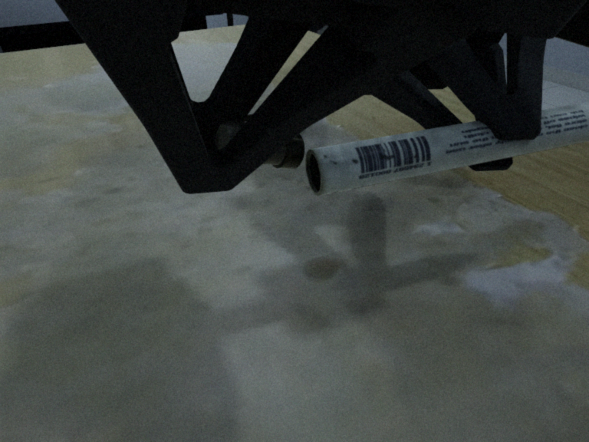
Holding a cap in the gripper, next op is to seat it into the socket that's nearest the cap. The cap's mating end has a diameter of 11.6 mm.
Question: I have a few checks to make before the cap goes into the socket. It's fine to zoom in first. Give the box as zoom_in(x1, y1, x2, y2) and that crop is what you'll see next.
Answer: zoom_in(180, 60, 340, 220)
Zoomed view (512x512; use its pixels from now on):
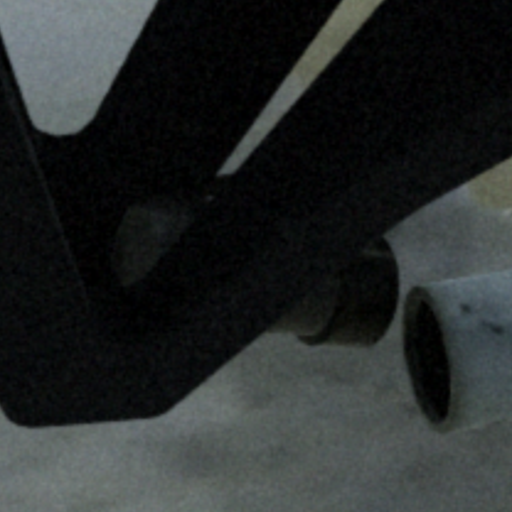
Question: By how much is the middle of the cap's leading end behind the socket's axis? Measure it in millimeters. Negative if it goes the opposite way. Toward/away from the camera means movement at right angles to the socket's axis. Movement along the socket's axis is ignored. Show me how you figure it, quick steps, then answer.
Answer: Leading end at [368, 290], socket at [426, 361]
Gap along the axis ≈ 2.8 mm
Pushed straight in, it lands at [395, 286]
Its miss has a component of 18.6 px away from the viewer
Scale that way ≈ 3.1 px/mm
Offset = 18.6 / 3.1 = 6.0 mm
Final answer: 6.0
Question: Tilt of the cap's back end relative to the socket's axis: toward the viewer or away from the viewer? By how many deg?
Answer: 18° toward
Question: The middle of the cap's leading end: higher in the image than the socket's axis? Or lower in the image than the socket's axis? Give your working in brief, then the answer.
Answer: Leading end at [368, 290], socket at [426, 361]
Gap along the axis ≈ 2.8 mm
Pushed straight in, it lands at [395, 286]
Its miss has a component of 79.3 px toward the top of the picture
Scale that way ≈ 10.32 px/mm
Offset = 79.3 / 10.32 = 7.7 mm
Final answer: higher
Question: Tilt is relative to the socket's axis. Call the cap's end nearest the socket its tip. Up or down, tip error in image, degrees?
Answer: Down 12°
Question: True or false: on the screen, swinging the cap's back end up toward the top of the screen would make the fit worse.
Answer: True
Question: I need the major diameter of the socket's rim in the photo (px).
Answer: 126
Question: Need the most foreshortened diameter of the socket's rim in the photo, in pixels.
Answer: 39
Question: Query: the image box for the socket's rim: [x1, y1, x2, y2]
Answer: [405, 298, 449, 422]
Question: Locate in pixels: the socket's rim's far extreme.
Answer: [407, 362]
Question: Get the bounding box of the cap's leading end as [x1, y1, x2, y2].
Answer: [337, 231, 401, 349]
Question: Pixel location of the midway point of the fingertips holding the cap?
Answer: [67, 348]
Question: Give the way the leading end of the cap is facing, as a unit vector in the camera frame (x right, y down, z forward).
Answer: [0.84, -0.02, 0.55]
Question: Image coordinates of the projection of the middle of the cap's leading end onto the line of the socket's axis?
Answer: [399, 366]
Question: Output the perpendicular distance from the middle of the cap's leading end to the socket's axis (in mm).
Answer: 9.7
